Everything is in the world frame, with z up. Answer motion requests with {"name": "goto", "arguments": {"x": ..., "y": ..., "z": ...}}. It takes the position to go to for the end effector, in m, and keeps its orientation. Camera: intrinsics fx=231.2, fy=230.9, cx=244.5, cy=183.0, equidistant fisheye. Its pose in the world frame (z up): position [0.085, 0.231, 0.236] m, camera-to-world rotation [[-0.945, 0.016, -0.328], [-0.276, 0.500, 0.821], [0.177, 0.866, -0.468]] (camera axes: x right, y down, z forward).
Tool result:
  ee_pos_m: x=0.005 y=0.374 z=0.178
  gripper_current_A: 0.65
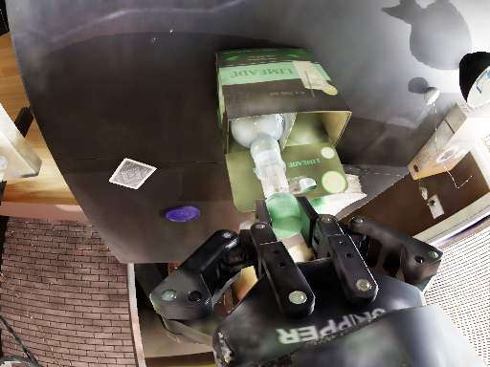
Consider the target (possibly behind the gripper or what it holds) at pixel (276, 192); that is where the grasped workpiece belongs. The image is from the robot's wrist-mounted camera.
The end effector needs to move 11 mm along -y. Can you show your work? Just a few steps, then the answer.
Now at x=0.005 y=0.374 z=0.178
Move by x=0.000 y=-0.011 z=0.000
x: 0.005 + 0.000 = 0.005
y: 0.374 - 0.011 = 0.363
z: 0.178 + 0.000 = 0.178
Final answer: {"name": "goto", "arguments": {"x": 0.005, "y": 0.363, "z": 0.178}}
